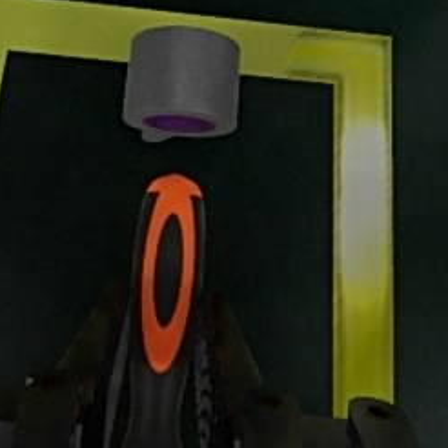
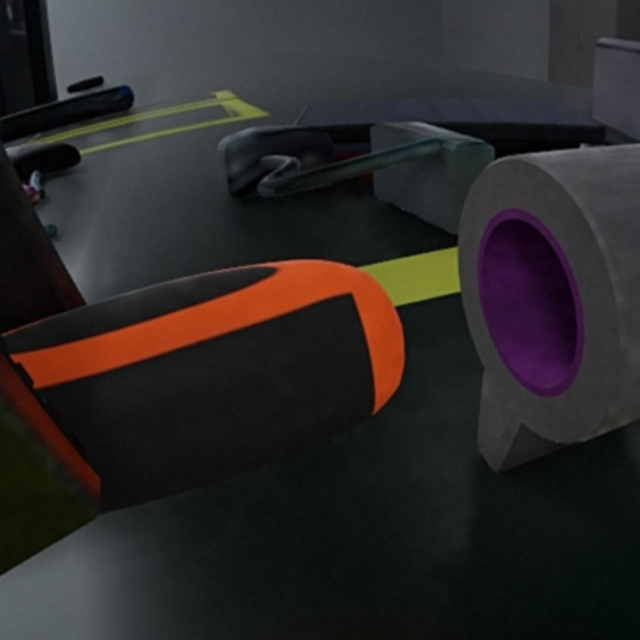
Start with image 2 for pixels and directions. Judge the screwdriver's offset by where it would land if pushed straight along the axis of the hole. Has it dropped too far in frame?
No

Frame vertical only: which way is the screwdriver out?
Toward the top

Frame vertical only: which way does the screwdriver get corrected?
Toward the bottom

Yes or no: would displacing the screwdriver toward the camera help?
No

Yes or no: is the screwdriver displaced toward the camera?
Yes
